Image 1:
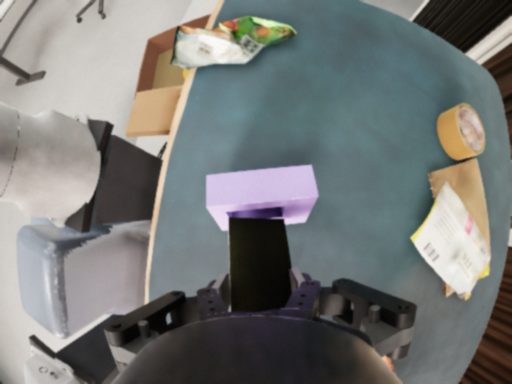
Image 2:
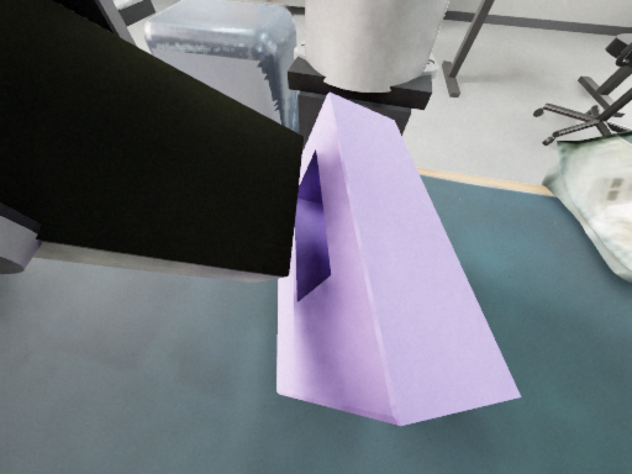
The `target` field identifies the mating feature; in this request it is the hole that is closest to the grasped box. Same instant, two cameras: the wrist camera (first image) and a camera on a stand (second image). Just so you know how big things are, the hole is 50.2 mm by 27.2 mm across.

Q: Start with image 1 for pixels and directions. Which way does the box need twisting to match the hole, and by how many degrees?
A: Counterclockwise, 14°
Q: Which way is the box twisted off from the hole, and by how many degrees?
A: Clockwise, 14°
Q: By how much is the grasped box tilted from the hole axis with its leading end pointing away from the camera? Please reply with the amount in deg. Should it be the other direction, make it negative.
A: 11
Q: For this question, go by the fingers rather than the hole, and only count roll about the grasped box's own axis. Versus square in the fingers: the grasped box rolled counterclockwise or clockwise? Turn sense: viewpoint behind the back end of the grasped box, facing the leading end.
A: Clockwise
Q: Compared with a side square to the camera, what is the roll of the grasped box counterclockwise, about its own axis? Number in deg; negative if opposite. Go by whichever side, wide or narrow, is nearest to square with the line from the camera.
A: -12
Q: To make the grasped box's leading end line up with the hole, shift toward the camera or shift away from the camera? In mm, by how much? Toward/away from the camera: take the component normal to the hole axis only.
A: Away, 0.7 mm
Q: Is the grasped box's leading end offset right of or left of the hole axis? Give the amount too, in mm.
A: Left, 2.1 mm
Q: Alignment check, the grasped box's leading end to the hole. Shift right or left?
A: Right
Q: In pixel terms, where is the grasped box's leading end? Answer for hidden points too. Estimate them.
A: [254, 225]
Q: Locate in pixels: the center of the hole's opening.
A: [255, 214]
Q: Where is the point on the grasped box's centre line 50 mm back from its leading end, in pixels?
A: [258, 280]
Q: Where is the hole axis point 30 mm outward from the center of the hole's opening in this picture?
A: [259, 247]
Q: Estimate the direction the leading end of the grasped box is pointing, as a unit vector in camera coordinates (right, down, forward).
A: [-0.07, -0.80, 0.59]
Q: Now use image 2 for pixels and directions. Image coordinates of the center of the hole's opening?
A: [306, 223]
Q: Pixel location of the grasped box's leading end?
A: [280, 212]
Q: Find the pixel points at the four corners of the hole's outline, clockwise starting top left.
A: [316, 147], [331, 275], [297, 303], [293, 195]
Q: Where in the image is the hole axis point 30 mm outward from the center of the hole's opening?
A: [216, 207]
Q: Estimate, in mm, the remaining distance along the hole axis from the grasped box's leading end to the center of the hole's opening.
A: 9.9 mm
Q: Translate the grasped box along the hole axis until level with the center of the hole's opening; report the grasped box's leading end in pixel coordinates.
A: [307, 217]
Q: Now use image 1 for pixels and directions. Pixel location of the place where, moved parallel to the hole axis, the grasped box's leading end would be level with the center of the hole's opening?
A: [253, 214]
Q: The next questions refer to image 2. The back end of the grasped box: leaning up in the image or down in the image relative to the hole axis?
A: Up
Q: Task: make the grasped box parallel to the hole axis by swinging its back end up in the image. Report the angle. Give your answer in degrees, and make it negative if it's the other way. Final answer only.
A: -7
